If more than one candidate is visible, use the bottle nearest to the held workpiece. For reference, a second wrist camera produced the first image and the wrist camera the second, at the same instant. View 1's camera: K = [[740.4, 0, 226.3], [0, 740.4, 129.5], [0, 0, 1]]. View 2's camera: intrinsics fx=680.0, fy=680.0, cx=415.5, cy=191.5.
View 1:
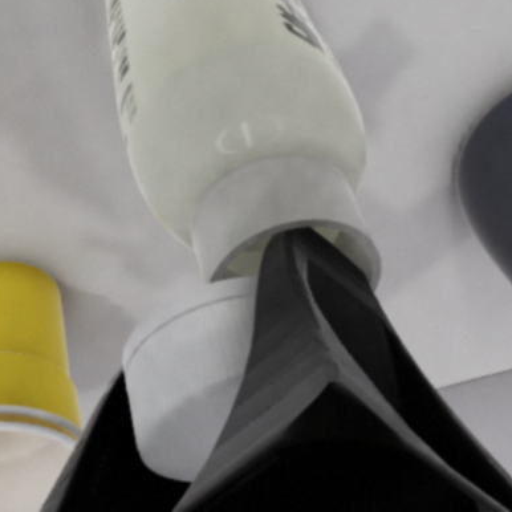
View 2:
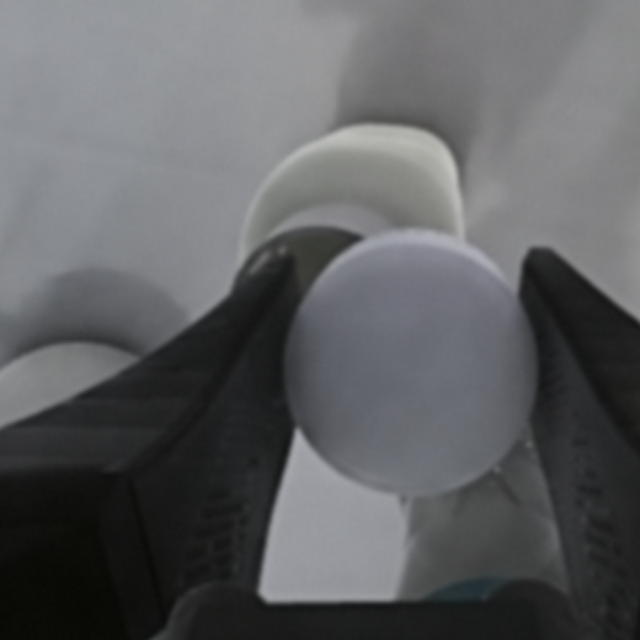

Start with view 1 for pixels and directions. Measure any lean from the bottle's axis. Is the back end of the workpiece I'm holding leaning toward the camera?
No.
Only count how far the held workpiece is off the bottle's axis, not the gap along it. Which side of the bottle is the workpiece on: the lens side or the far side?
the far side
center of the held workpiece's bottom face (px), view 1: [226, 343]
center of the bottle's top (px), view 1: [295, 286]
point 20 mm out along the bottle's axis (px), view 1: [325, 377]
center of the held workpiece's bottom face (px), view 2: [412, 341]
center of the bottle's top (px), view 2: [320, 317]
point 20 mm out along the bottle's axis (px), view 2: [296, 363]
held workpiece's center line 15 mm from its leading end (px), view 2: [410, 367]
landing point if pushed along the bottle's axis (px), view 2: [413, 335]
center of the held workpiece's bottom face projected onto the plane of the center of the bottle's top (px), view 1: [223, 331]
